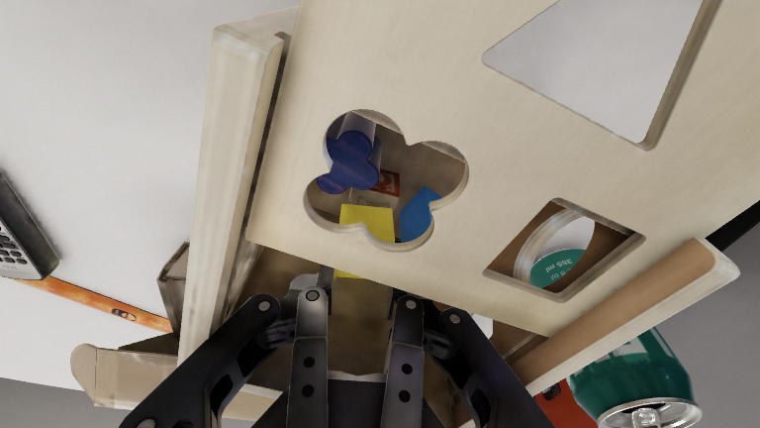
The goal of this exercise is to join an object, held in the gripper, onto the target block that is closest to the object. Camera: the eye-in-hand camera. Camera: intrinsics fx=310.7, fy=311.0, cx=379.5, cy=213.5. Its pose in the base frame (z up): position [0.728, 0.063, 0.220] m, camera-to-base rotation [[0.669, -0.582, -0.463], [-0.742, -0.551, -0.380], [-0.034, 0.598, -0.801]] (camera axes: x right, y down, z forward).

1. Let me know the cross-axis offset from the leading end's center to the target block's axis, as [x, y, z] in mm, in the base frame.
[5.1, -0.3, 0.0]

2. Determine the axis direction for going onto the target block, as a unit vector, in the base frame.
[0.00, 0.00, -1.00]

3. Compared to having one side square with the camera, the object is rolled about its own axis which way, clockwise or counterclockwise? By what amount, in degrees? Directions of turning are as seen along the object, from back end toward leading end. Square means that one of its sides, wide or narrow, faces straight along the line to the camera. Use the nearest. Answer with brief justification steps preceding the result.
Across its leading end, its midline runs from (340, 222) to (388, 226)
Square to the camera, that would run from (339, 224) to (388, 225)
So it's rolled about 5° clockwise
Answer: clockwise, 5°

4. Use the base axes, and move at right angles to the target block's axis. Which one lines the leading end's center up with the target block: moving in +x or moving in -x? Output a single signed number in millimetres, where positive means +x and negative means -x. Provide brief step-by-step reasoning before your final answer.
Move right ≈ 3.2 mm, along [0.58, -0.81, 0.00]
Move away from the camera ≈ -4.0 mm, along [-0.81, -0.58, 0.00]
x: 3.2 × 0.58 + -4.0 × -0.81 = 5.1 mm
Answer: +5.1

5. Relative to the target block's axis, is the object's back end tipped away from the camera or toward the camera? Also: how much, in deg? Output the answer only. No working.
away, 3°

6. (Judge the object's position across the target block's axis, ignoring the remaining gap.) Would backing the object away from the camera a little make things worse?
Yes

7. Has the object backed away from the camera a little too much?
Yes

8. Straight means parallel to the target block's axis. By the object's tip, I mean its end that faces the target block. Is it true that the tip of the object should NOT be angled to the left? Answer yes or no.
yes

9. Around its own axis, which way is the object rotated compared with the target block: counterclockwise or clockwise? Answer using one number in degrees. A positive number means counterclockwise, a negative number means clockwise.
+7

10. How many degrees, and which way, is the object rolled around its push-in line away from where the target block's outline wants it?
7° counterclockwise.

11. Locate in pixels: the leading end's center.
(364, 224)

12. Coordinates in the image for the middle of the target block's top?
(370, 210)

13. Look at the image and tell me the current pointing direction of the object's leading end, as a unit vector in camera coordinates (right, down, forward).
[-0.02, -0.64, 0.77]

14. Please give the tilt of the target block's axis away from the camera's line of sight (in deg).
36°

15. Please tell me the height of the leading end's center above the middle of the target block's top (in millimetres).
9.6 mm

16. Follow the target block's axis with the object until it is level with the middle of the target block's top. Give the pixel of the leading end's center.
(365, 215)

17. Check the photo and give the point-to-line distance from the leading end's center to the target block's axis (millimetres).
5.1 mm
